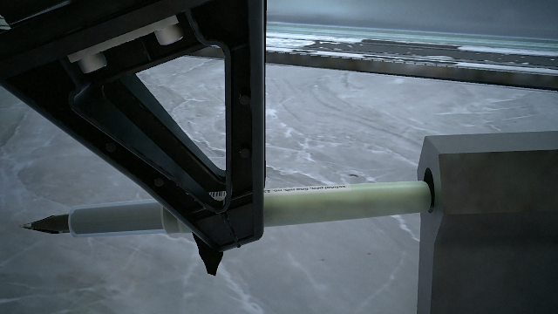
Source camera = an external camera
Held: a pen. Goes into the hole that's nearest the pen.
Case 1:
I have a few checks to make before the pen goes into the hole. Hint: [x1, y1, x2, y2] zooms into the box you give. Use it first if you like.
[290, 120, 460, 290]
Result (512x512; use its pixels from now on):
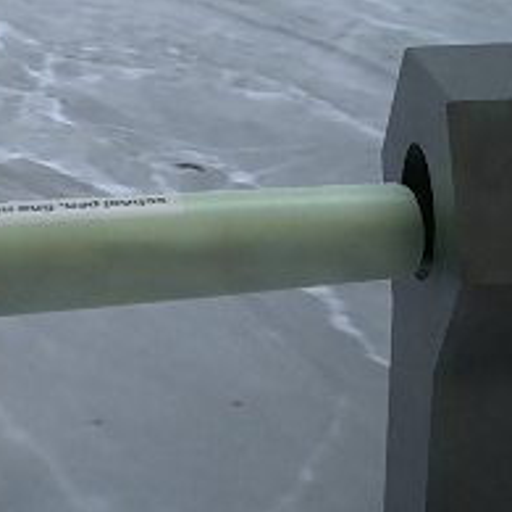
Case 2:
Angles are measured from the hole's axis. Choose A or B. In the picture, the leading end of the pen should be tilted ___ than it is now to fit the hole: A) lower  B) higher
A
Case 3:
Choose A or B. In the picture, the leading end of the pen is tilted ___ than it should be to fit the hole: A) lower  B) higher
B
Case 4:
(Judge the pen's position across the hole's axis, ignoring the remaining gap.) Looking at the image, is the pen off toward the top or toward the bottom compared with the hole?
It's off toward the bottom of the image.
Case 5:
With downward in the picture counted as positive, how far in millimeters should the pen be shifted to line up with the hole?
-1.7 mm
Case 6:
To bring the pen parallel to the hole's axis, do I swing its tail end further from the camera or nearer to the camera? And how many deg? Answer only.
2° further
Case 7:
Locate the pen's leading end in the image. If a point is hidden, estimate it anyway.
(415, 229)
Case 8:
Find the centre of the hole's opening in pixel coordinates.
(417, 212)
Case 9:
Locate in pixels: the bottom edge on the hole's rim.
(421, 282)
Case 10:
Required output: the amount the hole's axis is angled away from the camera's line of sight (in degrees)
77
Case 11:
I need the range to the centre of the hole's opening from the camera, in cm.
18.0 cm
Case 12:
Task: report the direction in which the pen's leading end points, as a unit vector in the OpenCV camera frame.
[1.00, -0.07, 0.01]
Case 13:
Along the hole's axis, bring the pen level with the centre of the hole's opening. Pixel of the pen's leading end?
(421, 228)
